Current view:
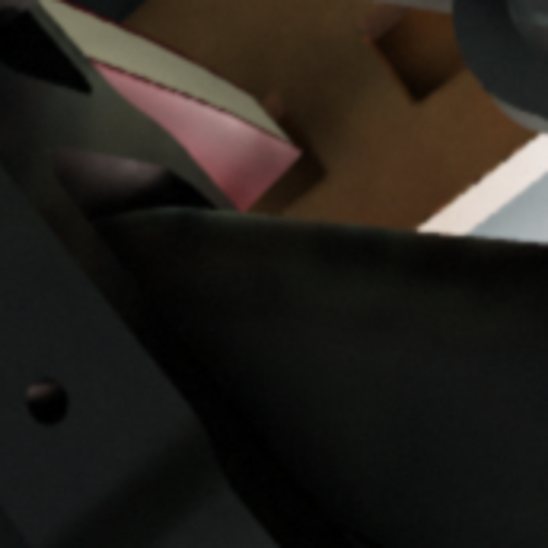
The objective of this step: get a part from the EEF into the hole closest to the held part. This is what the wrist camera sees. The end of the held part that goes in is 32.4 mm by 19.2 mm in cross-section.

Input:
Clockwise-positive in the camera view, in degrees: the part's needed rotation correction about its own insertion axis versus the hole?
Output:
8°

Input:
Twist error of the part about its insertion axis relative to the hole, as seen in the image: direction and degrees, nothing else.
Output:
counterclockwise 8°

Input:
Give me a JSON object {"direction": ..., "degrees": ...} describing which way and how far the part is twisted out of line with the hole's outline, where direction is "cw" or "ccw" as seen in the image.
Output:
{"direction": "ccw", "degrees": 8}

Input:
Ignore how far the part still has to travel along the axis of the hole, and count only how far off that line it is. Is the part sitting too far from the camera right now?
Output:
No

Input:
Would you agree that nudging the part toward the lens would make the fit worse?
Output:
Yes

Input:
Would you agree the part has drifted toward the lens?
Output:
Yes
